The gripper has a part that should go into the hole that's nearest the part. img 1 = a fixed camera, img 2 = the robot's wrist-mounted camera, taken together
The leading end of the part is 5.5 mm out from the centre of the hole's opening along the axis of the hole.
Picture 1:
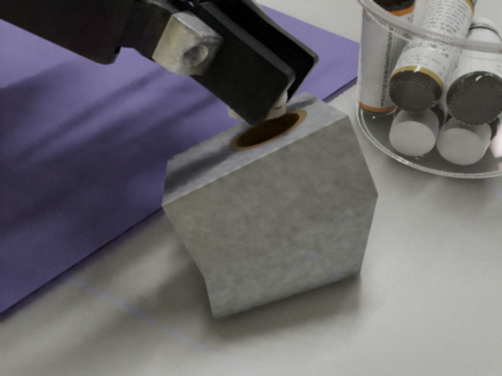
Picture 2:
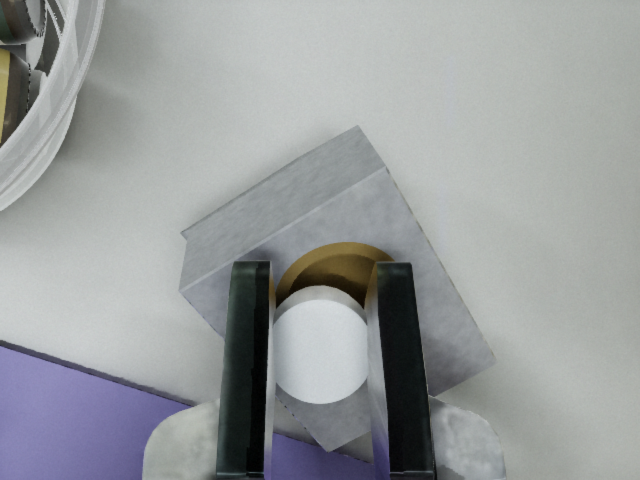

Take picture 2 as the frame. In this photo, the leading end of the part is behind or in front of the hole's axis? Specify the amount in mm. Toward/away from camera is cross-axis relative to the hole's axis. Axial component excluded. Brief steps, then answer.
Picture 2: leading end at (319, 331), hole at (341, 301)
Picture 1: leading end at (257, 112), hole at (267, 129)
Let g be the gap along the axis, d the offset away from picture 2's camera, and s the offset to the right in picture 2
s ≈ -6.3 mm
In picture 2 it looks 5.0 mm out along the axis: 0.59 g + 0.81 d + 0.04 s = 5.0
In picture 1 it looks 7.1 mm out along the axis: 0.96 g + 0.07 d - 0.26 s = 7.1
Solving: g = 5.5 mm, d = 2.5 mm
Answer: behind, 2.5 mm

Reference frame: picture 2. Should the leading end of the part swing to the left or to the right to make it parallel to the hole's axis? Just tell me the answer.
left

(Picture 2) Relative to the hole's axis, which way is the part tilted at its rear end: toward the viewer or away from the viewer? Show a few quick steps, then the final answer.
If it were straight, the part would be seen about 38° from end-on
It's seen about 17° from end-on
Its rear end leans 38 - 17 = 21° toward the viewer, so its leading end points away from the viewer
Answer: toward

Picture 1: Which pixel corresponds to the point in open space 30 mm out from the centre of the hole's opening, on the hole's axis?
(230, 49)

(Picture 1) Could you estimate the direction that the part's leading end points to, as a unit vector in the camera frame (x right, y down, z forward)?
[0.05, 0.91, 0.42]

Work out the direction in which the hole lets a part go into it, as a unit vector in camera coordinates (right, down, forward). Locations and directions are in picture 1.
[0.42, 0.83, 0.36]

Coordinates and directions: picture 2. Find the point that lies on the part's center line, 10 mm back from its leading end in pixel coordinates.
(320, 346)

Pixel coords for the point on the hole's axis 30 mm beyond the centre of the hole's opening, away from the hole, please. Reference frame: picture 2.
(369, 397)

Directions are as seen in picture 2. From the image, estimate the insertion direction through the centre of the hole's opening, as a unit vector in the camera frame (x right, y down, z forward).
[-0.13, -0.47, 0.87]

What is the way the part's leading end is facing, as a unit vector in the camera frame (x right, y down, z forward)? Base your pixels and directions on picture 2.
[-0.01, -0.13, 0.99]

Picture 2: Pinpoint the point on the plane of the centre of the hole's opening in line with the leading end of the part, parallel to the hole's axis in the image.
(316, 316)

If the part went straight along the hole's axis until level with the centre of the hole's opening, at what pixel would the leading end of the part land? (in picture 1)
(263, 126)
